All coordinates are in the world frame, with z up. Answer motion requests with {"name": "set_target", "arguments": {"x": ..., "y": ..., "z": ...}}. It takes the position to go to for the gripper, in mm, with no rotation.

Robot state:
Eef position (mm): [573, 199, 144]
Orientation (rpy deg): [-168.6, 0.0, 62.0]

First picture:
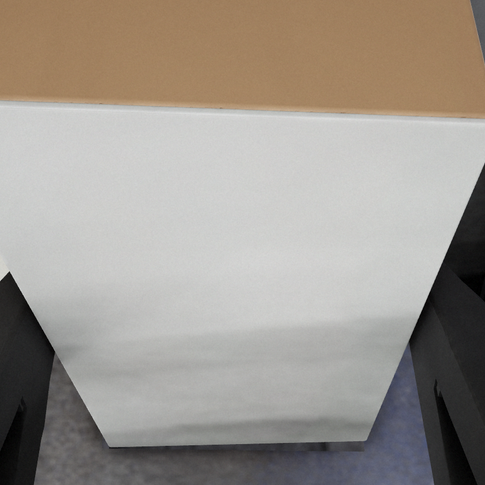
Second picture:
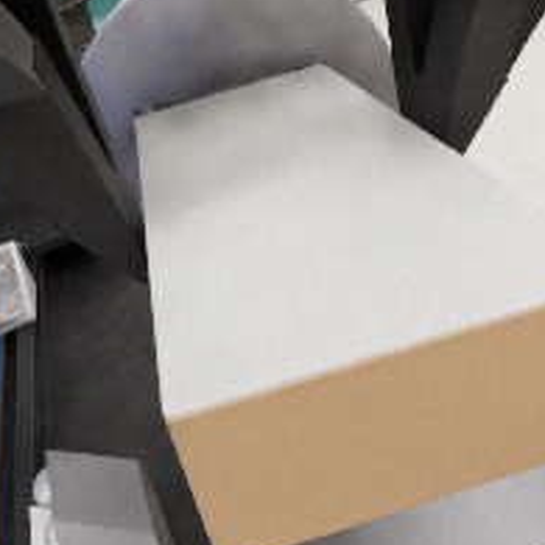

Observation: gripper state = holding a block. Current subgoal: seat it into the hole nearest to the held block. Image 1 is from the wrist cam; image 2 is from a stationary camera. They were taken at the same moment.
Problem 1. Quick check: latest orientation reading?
[-168.6, 0.0, 62.0]
